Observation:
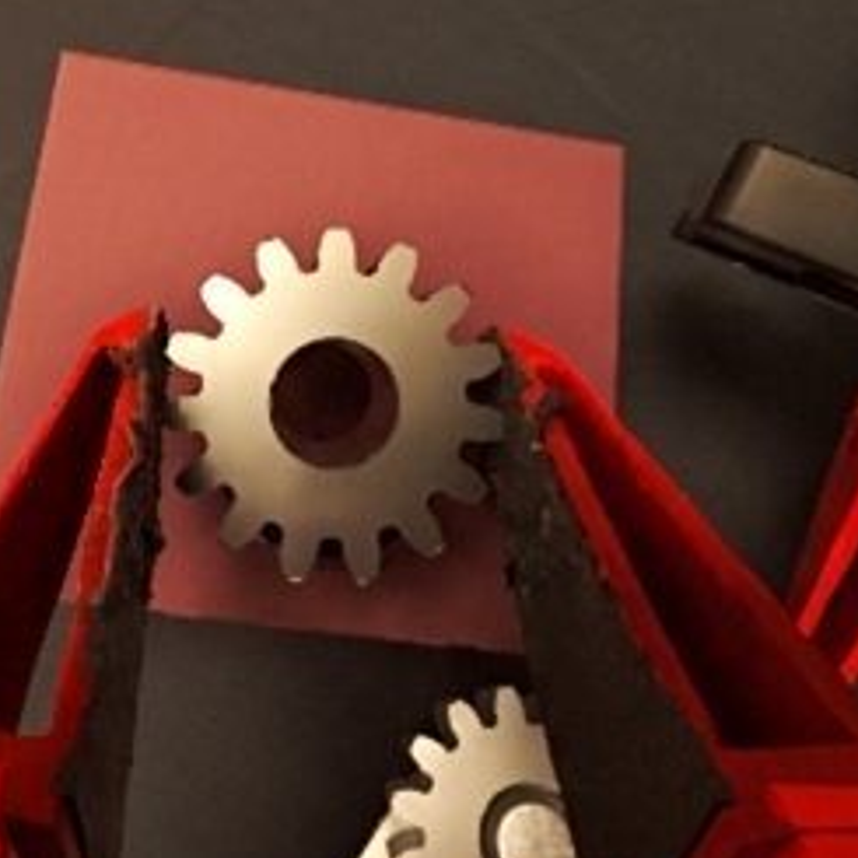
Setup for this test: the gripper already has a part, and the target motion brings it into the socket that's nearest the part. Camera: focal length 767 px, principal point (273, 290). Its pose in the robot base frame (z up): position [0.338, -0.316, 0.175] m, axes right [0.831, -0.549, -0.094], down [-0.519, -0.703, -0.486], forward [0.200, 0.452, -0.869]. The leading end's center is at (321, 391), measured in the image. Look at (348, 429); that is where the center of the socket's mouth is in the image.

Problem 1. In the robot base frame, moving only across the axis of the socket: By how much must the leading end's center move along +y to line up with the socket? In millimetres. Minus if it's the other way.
-7
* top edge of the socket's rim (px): (345, 295)

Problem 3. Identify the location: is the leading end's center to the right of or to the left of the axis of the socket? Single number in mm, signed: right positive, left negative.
-6

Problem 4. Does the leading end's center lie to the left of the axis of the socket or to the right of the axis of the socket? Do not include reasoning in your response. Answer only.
left

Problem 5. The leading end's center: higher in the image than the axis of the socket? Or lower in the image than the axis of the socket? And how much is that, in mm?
higher, 6 mm

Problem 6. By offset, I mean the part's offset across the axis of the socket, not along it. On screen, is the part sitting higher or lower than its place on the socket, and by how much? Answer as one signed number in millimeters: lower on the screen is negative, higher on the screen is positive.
+6 mm

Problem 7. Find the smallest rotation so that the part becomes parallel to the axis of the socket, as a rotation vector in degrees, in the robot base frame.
[-2, 9, 3]
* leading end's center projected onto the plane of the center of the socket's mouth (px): (313, 394)

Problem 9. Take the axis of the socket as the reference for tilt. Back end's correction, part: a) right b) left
a
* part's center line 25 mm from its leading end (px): (333, 402)

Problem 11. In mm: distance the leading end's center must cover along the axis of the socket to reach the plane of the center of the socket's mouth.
Can't tell exactly from nearly end-on: probably 0 to 12 mm. A side view would settle it.
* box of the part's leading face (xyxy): [182, 253, 459, 532]
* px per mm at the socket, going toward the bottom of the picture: 6.3
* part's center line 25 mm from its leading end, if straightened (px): (357, 376)

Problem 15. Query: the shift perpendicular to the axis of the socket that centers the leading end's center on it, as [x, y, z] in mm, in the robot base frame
[1.6, -7.2, -2.8]
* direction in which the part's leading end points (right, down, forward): [0.01, 0.08, 1.00]

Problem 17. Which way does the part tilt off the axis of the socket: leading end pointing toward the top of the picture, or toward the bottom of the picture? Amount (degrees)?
up, 7°

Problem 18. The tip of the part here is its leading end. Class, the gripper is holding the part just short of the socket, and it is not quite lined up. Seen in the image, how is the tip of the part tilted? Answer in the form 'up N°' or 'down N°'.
up 7°
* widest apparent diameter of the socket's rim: 278 px
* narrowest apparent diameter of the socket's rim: 266 px
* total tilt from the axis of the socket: 10°
